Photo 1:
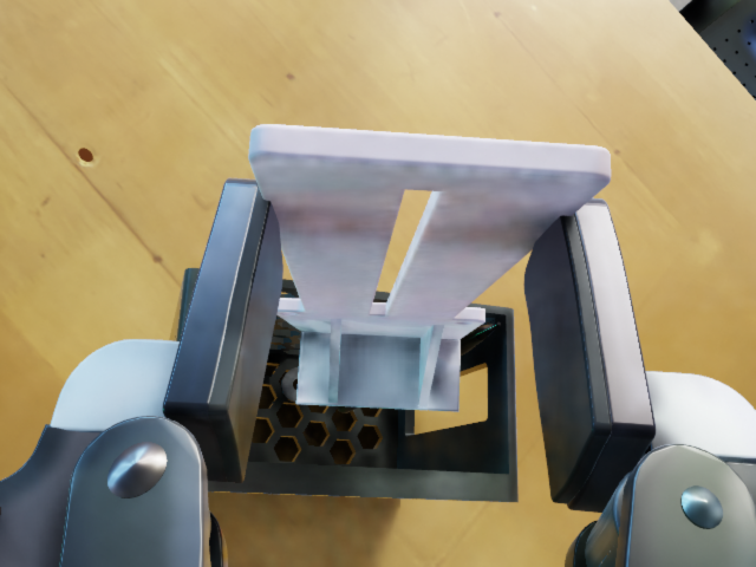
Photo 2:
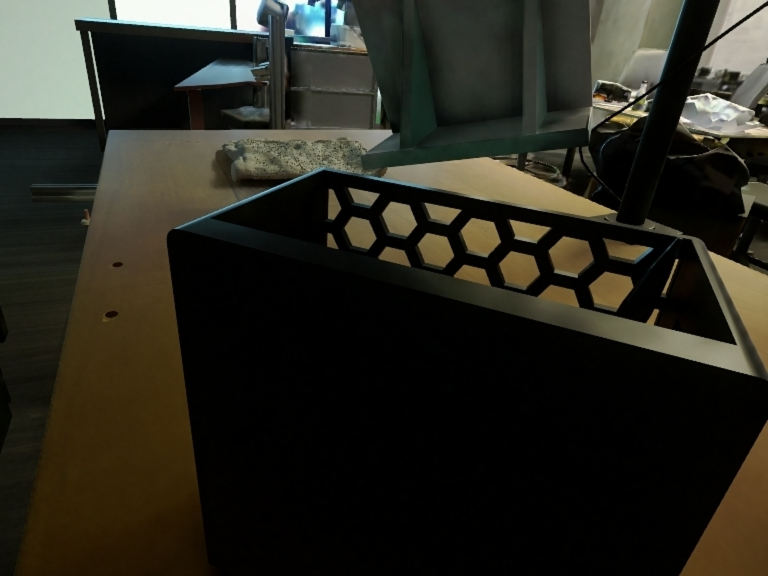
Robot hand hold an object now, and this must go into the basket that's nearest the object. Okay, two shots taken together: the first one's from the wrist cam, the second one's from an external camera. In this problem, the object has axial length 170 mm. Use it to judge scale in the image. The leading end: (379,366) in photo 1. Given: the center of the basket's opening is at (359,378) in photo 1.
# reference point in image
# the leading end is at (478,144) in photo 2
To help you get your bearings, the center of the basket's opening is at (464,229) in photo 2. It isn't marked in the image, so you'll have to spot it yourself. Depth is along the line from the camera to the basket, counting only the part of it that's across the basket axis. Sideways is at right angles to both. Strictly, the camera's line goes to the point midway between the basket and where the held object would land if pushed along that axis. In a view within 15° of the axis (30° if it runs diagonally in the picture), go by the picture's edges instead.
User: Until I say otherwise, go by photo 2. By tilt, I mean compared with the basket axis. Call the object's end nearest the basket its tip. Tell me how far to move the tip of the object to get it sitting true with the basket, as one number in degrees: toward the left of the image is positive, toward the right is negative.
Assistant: 15.7°

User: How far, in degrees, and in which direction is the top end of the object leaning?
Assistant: 15.7° to the left

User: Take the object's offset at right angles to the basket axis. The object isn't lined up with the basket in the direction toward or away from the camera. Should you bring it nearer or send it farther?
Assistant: Nearer

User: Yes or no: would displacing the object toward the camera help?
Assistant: Yes
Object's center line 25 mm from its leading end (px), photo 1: (383,359)
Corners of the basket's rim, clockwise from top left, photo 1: (199,276), (506,314), (509,474), (179,458)
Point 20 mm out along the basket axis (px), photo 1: (376,370)
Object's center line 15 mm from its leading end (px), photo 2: (471,84)
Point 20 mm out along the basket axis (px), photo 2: (475,158)
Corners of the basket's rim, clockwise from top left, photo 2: (208,218), (323,170), (691,239), (738,346)
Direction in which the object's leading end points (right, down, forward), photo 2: [0.20, 0.87, 0.44]
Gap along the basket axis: 23.4 mm
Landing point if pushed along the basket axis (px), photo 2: (464,228)
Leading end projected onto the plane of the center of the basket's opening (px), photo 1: (359,376)
